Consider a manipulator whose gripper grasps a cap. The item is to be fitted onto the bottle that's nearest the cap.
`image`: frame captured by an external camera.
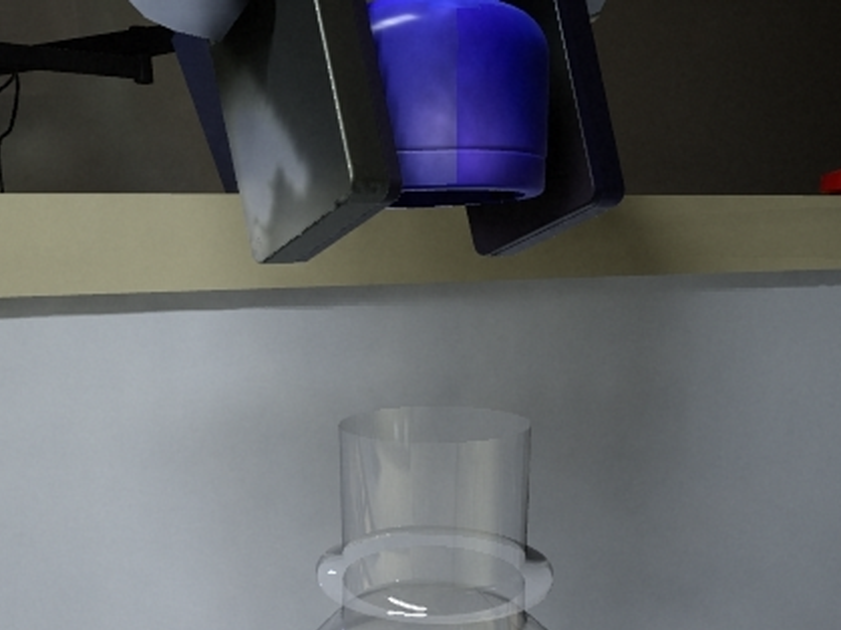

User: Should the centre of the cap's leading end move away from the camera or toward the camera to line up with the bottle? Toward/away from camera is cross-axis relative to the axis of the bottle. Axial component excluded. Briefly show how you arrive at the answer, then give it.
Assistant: Lower end at (418, 200), bottle at (432, 553)
Gap along the axis ≈ 46.8 mm
Pushed straight on, it lands at (417, 549)
Its miss has a component of 3.3 px away from the camera
Scale that way ≈ 2.49 px/mm
Offset = 3.3 / 2.49 = 1.3 mm
Final answer: toward
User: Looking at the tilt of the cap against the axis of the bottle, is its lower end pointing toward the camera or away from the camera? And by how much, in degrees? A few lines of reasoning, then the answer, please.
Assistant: If it were straight, the cap would be seen about 95° from end-on
It's seen about 94° from end-on
Its top leans 95 - 94 = 1° toward the camera, so its lower end points away from the camera
Final answer: away, 1°
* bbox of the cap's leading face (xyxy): [296, 187, 544, 209]
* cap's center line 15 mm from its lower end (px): (417, 68)
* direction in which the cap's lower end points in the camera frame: [0.03, 0.96, 0.27]
